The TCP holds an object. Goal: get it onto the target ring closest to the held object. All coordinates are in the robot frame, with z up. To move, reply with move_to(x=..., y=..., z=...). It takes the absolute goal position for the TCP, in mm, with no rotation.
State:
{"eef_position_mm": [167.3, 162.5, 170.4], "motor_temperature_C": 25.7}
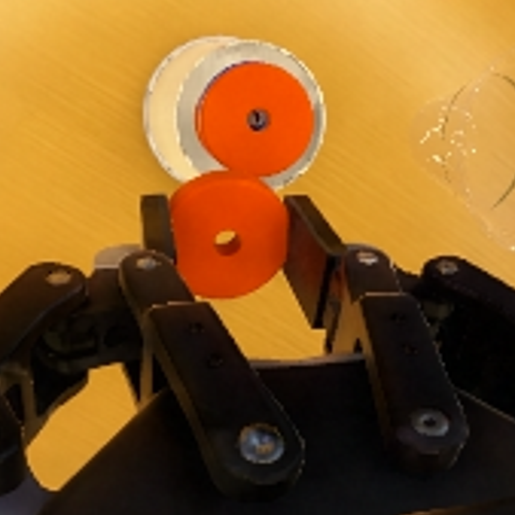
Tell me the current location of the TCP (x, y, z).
[167.3, 162.5, 170.4]
